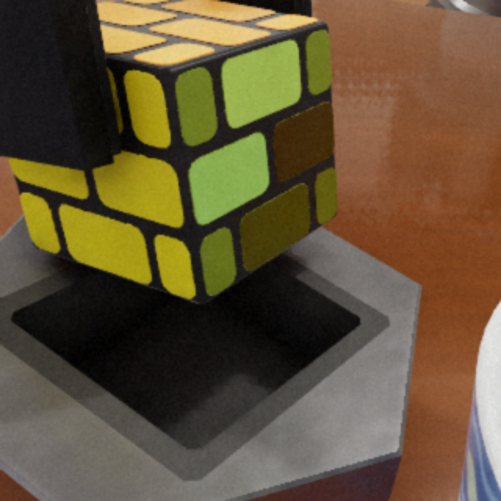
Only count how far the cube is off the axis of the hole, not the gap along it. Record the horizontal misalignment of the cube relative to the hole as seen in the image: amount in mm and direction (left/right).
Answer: 1.5 mm left
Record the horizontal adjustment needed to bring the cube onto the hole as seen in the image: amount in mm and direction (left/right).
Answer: 1.5 mm right
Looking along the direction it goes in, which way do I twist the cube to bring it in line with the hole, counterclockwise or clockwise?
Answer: Twist it 5° clockwise.
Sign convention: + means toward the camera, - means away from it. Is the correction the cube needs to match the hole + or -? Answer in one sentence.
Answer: The correction is +.
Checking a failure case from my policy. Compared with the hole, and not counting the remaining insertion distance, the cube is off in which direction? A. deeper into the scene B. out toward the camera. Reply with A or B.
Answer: A
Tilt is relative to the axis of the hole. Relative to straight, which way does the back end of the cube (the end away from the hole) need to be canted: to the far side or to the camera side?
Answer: Camera side
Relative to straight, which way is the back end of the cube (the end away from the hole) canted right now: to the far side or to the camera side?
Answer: Far side
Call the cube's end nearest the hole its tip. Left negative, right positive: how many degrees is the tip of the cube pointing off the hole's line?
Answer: 9°
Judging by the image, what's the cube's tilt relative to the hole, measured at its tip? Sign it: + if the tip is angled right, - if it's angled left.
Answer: 9°
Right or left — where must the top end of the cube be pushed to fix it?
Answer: It must be pushed to the right.
